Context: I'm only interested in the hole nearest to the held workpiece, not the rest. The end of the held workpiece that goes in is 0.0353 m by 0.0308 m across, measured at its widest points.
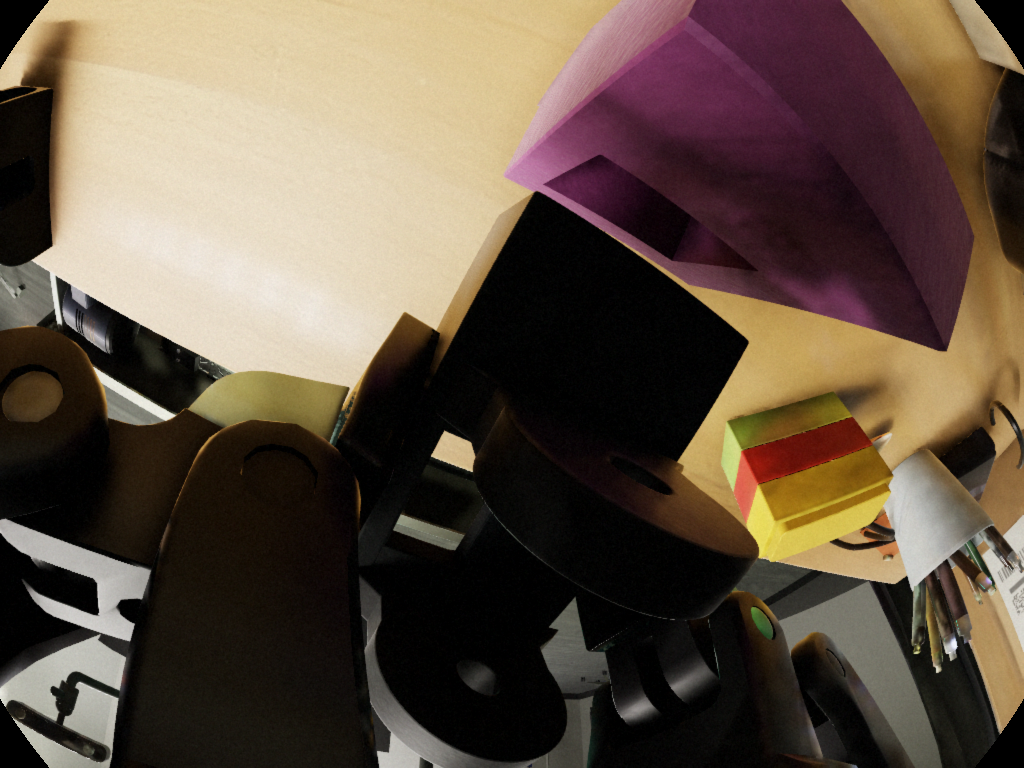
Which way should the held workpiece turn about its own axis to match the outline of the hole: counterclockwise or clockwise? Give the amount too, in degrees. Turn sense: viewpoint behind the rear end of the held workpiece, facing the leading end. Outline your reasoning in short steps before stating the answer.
Across its leading end, its midline runs from [514, 203] to [695, 320]
Matched to the hole, that would run from [514, 202] to [693, 319]
So it's rolled about 2° counterclockwise
=> 2° clockwise
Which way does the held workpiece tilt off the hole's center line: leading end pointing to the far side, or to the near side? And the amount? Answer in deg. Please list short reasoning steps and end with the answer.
Leading end at [614, 264]
50 mm back along its center line: [463, 526]
If it were straight, that would be at [478, 531]
The difference has a component of 2.5 px to the near side
At about 2.99 px/mm, that's 2.5 / 2.99 = 0.8 mm
Its rear end leans asin(0.8 / 50) = 1° that way, so its leading end points to the far side
=> 1° to the far side
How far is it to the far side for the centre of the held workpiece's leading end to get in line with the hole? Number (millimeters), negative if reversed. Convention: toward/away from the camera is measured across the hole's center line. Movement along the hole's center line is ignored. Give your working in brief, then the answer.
Leading end at [614, 264], hole at [645, 219]
Gap along the axis ≈ 13.7 mm
Pushed straight in, it lands at [650, 188]
Its miss has a component of 29.9 px to the near side
Scale that way ≈ 1.74 px/mm
Offset = 29.9 / 1.74 = 17.2 mm
=> 17.2
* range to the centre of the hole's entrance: 8.4 cm
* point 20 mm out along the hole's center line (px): [602, 310]
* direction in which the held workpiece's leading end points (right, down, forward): [0.48, -0.86, -0.19]
